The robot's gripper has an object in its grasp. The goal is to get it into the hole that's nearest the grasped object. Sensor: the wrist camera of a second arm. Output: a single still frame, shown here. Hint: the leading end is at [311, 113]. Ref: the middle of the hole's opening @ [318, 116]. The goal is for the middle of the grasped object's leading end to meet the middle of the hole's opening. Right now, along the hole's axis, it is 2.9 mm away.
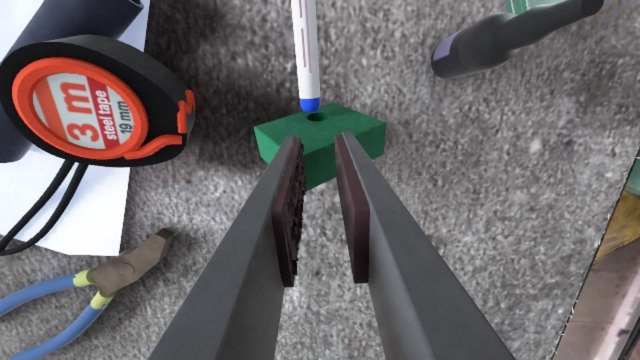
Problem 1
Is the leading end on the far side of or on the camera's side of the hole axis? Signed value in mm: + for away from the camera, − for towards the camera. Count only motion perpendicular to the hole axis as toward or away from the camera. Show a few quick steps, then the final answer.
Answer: Leading end at [311, 113], hole at [318, 116]
Gap along the axis ≈ 2.9 mm
Pushed straight in, it lands at [311, 117]
Its miss has a component of 0.6 px towards the camera
Scale that way ≈ 0.66 px/mm
Offset = 0.6 / 0.66 = 0.9 mm
Answer: -0.9

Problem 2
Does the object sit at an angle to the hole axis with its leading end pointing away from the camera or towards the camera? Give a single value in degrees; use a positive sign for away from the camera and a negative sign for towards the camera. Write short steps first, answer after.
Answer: If it were straight, the object would be seen about 69° from end-on
It's seen about 78° from end-on
Its tail end leans 78 - 69 = 9° away from the camera, so its leading end points towards the camera
Answer: -9

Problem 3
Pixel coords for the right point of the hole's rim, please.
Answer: [330, 115]

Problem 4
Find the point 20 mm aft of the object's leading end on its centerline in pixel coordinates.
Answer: [308, 74]

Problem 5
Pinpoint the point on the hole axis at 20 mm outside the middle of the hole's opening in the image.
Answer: [315, 80]
